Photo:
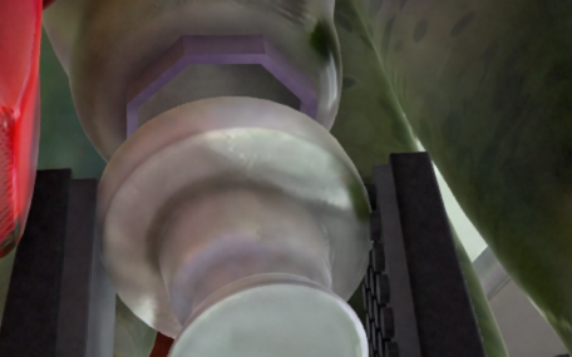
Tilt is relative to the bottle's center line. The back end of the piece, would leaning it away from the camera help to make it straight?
Yes

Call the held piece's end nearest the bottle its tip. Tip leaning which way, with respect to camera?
Away from the camera.

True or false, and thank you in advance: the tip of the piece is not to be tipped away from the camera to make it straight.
True

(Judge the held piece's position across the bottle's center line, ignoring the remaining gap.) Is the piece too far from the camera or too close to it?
Too close to the camera, by 1.6 mm.

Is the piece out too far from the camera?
No
